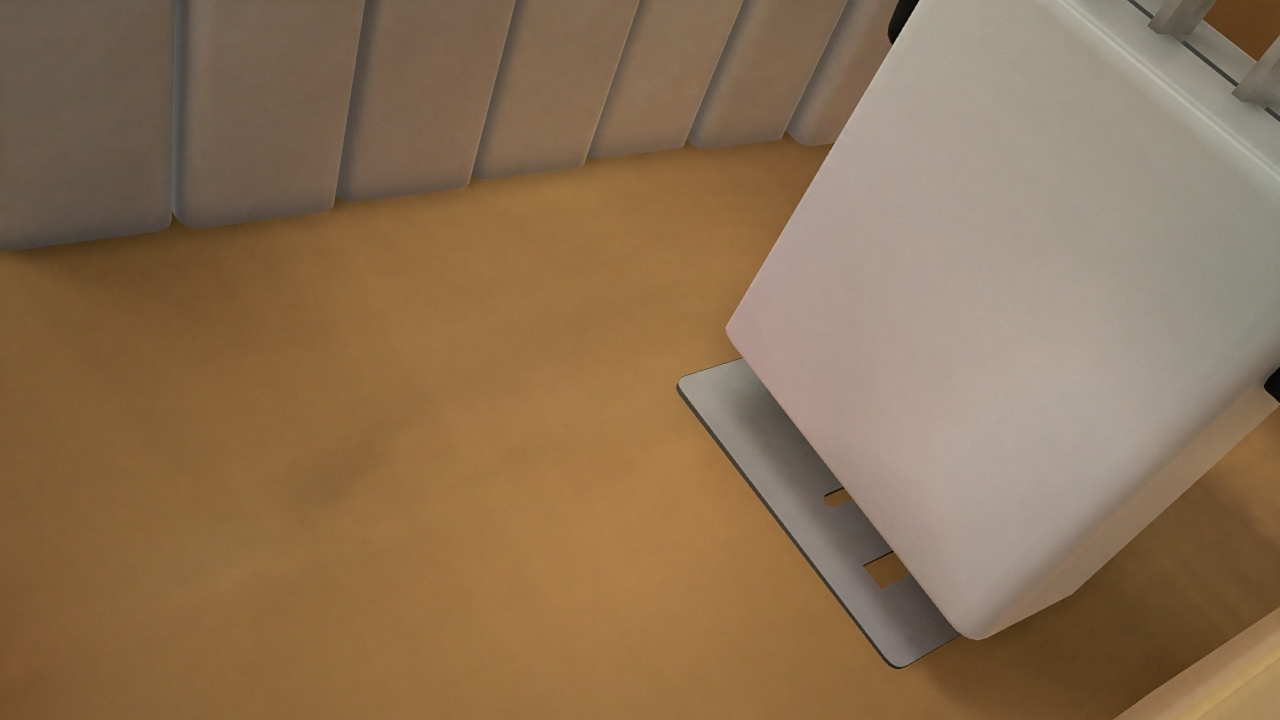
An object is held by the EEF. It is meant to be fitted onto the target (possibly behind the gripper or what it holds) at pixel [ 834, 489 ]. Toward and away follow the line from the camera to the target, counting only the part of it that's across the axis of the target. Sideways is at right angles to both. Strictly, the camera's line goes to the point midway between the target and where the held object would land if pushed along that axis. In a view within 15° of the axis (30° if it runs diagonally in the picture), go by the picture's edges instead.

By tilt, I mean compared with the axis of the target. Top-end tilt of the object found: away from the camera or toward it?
The top end is tilted 4.7° away from the camera.
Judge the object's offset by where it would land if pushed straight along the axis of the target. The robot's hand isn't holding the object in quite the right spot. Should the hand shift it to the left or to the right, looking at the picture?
It should shift it to the left.
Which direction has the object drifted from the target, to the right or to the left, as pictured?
It has drifted to the right.
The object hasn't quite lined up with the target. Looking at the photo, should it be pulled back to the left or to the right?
It should be pulled back to the left.
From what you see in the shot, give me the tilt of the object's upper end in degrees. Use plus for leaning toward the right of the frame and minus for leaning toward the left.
1.9°
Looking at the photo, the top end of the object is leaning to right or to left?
right
